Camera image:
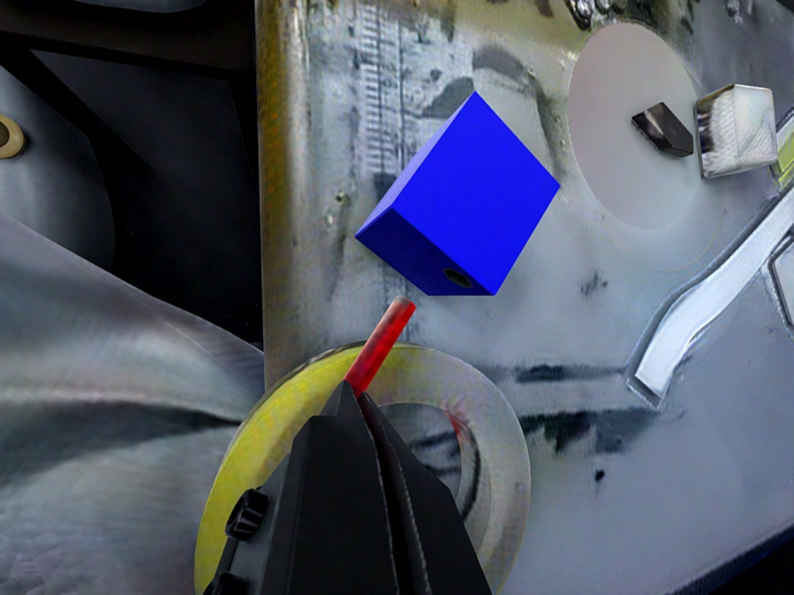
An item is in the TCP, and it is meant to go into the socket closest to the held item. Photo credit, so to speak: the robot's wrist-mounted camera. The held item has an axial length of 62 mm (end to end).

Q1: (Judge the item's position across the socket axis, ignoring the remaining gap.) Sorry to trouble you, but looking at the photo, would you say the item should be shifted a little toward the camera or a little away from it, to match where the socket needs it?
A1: away
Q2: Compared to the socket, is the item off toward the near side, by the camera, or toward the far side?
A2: Toward the near side, 2.5 mm.
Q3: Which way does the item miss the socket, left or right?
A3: left
